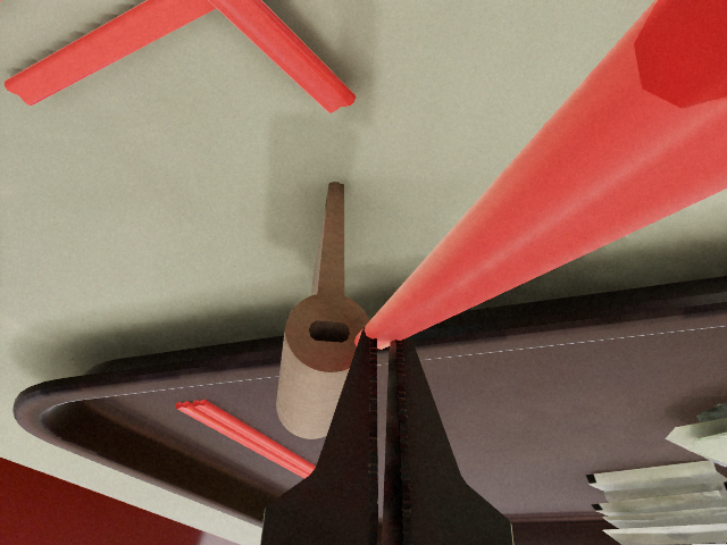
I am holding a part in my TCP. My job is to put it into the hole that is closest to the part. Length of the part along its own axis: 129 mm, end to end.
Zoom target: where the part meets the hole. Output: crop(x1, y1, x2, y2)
crop(250, 230, 460, 440)
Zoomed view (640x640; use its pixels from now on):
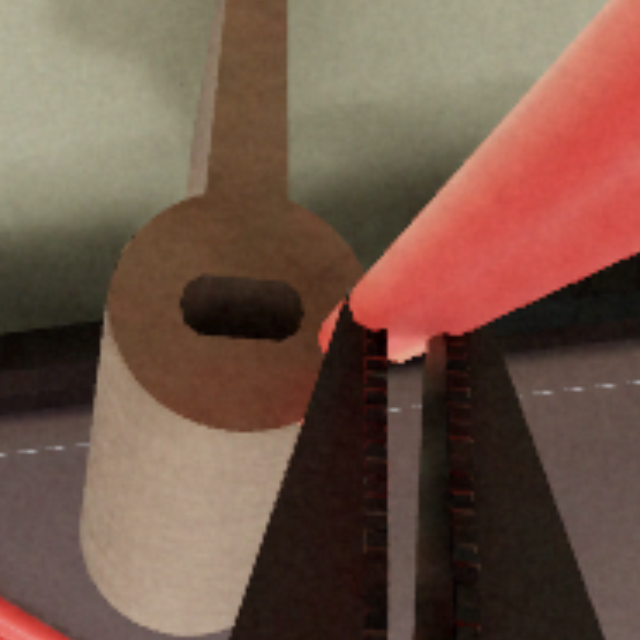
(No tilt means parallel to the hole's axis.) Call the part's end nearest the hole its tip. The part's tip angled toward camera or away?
away
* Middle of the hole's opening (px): x=242, y=307
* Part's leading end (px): x=369, y=339
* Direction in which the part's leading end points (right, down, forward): [-0.06, 0.15, 0.99]
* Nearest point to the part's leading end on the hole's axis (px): x=244, y=298
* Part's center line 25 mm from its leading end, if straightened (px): x=438, y=154
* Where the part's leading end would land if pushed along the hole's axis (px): x=365, y=348
